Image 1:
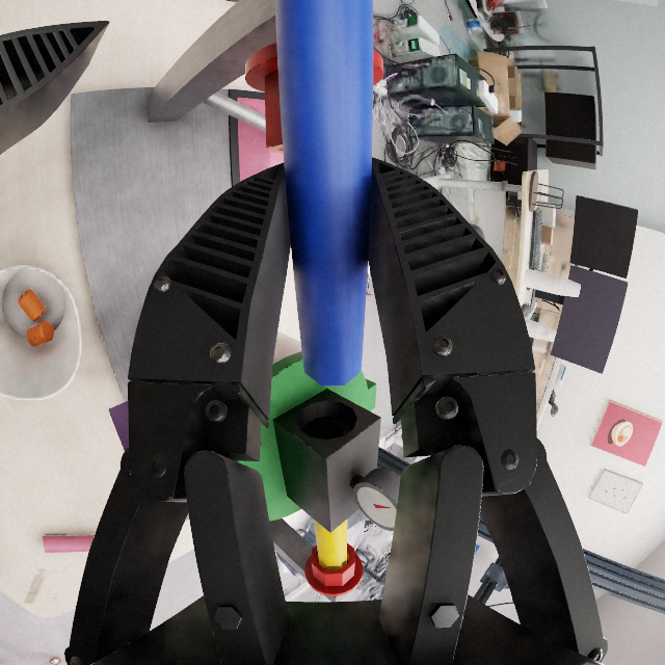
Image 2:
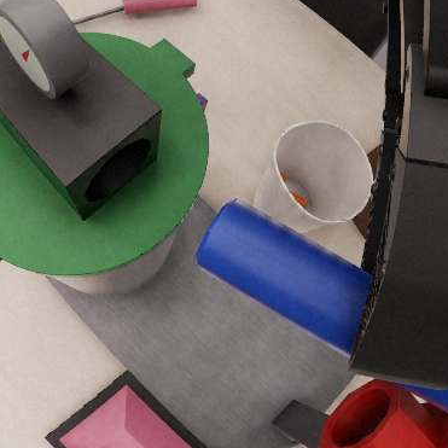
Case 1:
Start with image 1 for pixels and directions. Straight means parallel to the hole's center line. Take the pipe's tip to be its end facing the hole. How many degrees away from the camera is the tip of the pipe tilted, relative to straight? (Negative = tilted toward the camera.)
16.4°
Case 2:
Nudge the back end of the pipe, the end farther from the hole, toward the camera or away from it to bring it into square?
Away from it
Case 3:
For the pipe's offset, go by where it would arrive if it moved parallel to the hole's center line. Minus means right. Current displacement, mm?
-3.4 mm
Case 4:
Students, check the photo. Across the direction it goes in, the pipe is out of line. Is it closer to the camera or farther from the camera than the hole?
Closer
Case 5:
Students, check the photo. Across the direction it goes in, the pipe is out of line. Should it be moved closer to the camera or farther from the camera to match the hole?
Farther
